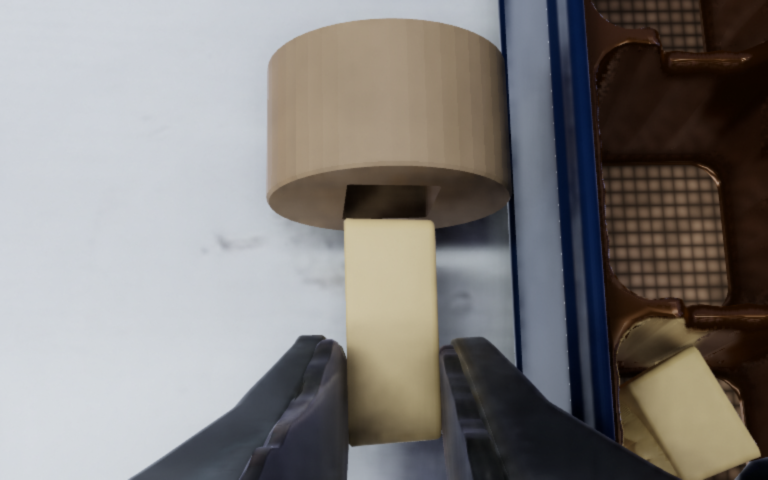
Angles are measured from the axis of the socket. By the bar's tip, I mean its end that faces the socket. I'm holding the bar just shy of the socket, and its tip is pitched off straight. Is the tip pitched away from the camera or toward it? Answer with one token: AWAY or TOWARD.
TOWARD
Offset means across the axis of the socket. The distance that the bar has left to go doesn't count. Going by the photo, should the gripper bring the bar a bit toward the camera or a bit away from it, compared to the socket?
A bit away from the camera, 2.1 mm.
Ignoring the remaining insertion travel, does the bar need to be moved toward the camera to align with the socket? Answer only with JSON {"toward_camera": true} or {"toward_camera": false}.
{"toward_camera": false}
